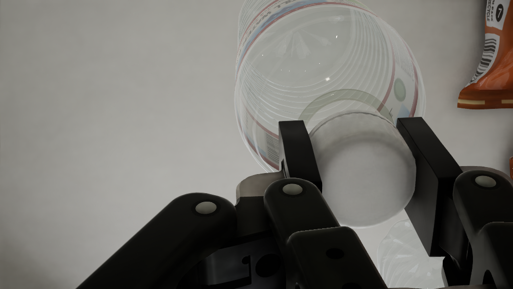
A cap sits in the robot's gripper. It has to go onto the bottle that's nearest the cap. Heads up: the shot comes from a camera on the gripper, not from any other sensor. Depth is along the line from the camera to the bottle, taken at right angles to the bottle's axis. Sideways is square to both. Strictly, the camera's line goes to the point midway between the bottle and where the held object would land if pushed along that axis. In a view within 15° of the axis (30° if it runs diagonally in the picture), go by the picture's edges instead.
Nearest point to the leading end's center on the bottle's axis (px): (350, 152)
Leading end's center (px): (352, 158)
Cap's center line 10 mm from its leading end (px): (359, 173)
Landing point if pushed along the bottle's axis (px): (347, 145)
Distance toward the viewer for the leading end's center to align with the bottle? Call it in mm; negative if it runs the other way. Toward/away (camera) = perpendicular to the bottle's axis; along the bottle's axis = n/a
2
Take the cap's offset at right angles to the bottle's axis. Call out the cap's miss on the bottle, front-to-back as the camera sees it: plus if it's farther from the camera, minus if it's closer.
+2 mm
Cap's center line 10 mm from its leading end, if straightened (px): (359, 173)
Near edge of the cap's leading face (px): (333, 113)
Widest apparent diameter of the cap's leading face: 105 px
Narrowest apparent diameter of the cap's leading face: 93 px
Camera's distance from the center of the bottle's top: 17.6 cm
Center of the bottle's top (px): (345, 140)
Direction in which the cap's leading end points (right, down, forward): [-0.03, -0.38, 0.92]
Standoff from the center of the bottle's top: 9 mm
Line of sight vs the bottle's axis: 23°
